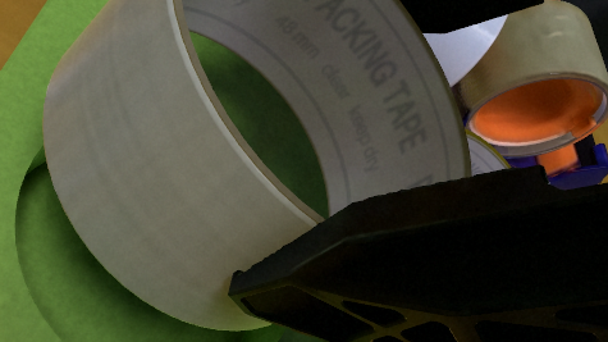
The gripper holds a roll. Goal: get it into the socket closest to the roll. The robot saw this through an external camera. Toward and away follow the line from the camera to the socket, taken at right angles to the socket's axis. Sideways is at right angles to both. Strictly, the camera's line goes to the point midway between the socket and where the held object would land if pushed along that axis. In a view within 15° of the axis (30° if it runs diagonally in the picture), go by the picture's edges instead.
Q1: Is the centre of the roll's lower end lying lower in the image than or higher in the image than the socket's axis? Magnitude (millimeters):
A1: Higher, 8.3 mm
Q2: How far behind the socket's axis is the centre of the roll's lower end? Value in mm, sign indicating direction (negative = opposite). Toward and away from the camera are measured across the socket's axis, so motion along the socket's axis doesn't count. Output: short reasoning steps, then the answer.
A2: Leading end at (213, 161), socket at (178, 233)
Gap along the axis ≈ 30.7 mm
Pushed straight in, it lands at (156, 211)
Its miss has a component of 1.8 px toward the viewer
Scale that way ≈ 3.16 px/mm
Offset = 1.8 / 3.16 = 0.6 mm
Final answer: -0.6
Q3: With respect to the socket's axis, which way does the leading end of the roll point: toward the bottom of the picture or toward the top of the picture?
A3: Up
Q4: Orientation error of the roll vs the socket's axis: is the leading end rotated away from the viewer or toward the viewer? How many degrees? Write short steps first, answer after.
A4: If it were straight, the roll would be seen about 41° from end-on
It's seen about 45° from end-on
Its tail end leans 45 - 41 = 4° away from the viewer, so its leading end points toward the viewer
Final answer: Toward, 4°
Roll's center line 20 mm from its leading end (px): (266, 123)
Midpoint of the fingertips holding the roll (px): (293, 128)
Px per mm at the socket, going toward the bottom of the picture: 3.7
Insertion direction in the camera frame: [-0.62, 0.44, 0.65]
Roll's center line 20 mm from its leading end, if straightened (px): (259, 121)
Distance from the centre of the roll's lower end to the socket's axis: 8.3 mm
